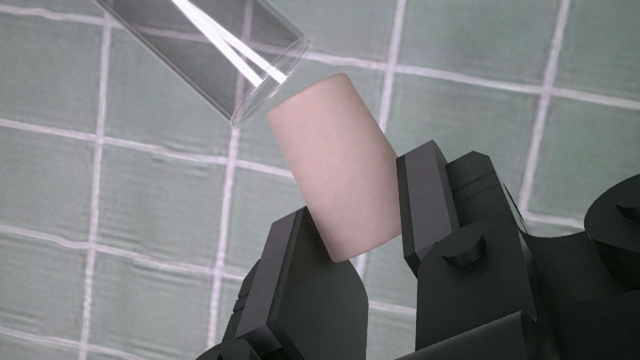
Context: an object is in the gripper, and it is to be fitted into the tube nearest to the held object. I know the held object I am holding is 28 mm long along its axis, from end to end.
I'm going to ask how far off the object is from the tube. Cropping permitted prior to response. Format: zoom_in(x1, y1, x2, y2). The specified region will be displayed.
zoom_in(170, 0, 520, 350)
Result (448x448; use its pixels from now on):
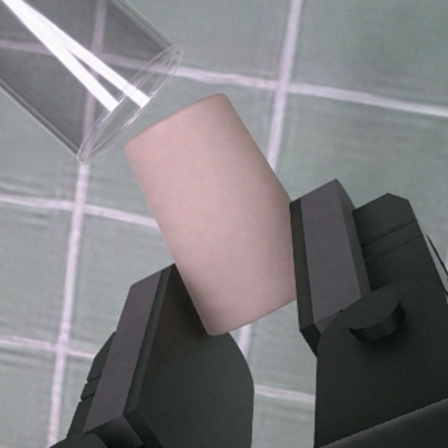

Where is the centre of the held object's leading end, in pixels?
(173, 119)

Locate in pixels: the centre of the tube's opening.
(134, 109)

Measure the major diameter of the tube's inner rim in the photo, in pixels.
134 px

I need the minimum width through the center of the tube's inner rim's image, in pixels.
19 px

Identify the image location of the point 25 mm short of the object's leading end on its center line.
(261, 284)

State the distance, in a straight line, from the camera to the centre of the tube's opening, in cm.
12.0 cm

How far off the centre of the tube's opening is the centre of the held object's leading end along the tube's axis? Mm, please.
4 mm

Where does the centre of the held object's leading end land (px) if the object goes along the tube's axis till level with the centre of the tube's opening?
(150, 98)

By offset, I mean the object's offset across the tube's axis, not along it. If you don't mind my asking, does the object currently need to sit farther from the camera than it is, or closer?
closer

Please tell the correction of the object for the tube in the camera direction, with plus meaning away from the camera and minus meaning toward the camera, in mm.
-4 mm

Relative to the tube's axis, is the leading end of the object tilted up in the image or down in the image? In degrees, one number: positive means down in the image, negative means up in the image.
-20

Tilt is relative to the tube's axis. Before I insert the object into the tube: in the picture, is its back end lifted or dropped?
Dropped
